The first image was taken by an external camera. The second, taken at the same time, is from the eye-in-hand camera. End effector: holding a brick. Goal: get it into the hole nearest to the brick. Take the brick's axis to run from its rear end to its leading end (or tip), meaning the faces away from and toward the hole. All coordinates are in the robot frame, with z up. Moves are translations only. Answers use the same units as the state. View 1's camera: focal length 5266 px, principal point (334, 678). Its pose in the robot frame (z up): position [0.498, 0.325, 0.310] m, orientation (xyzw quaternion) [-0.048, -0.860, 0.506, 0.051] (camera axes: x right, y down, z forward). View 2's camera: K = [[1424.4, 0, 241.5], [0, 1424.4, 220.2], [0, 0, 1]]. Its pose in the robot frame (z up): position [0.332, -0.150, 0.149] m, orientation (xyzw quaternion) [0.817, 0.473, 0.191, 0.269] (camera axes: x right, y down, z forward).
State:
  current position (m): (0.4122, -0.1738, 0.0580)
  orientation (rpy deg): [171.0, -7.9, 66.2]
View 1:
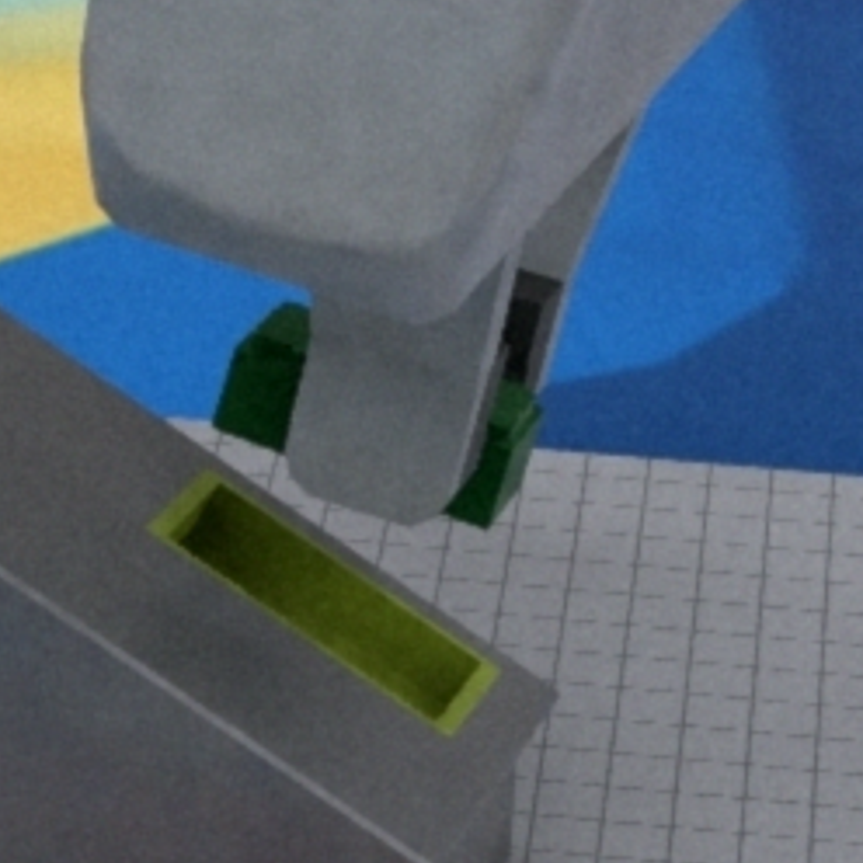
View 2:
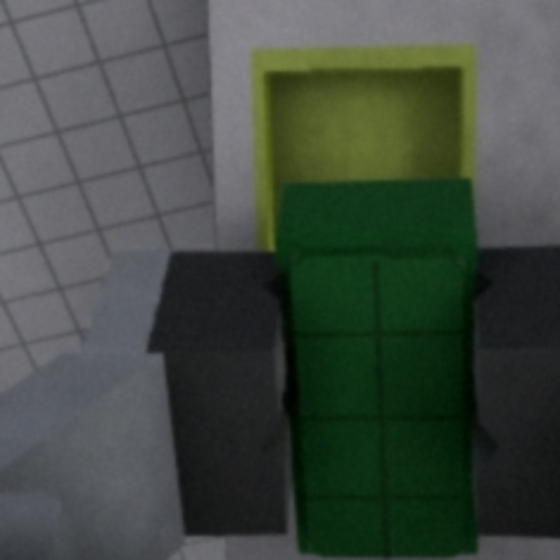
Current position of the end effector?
(0.4122, -0.1738, 0.0580)

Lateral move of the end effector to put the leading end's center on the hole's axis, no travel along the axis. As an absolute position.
(0.4079, -0.1734, 0.0557)

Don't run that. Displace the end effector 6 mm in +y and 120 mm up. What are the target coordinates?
(0.4122, -0.1678, 0.1780)
